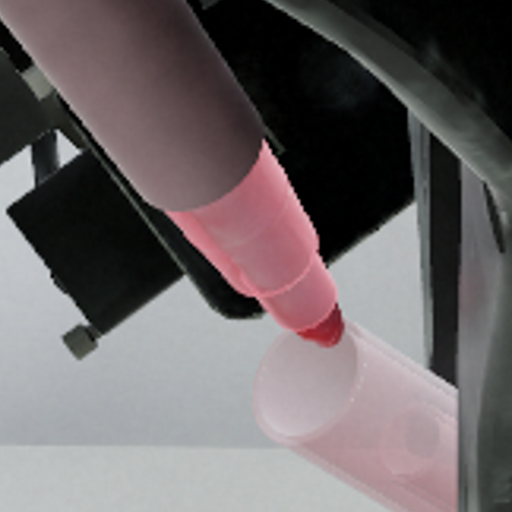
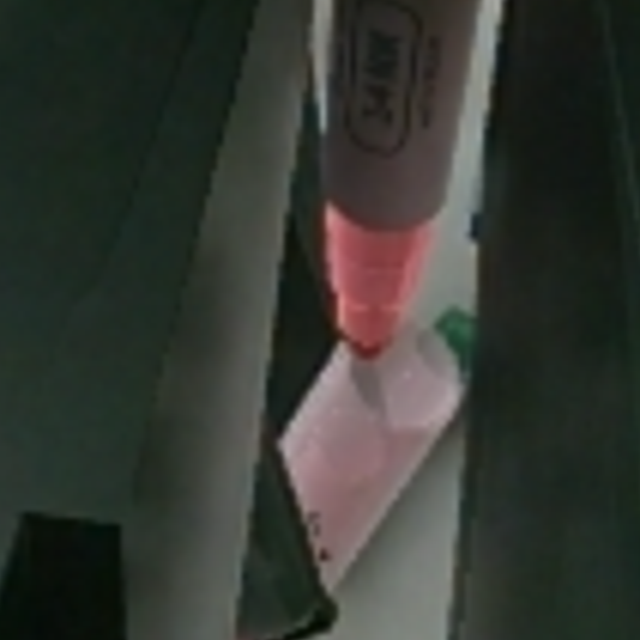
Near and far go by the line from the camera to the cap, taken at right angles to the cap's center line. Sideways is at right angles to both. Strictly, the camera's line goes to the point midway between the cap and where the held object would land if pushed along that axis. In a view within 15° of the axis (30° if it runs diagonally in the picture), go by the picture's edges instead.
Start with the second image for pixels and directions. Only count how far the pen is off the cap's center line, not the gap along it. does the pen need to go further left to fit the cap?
no
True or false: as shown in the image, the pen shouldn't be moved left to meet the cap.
True
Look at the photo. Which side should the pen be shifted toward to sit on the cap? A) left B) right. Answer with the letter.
B
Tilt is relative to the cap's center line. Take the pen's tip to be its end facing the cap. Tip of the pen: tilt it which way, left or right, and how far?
14° to the left
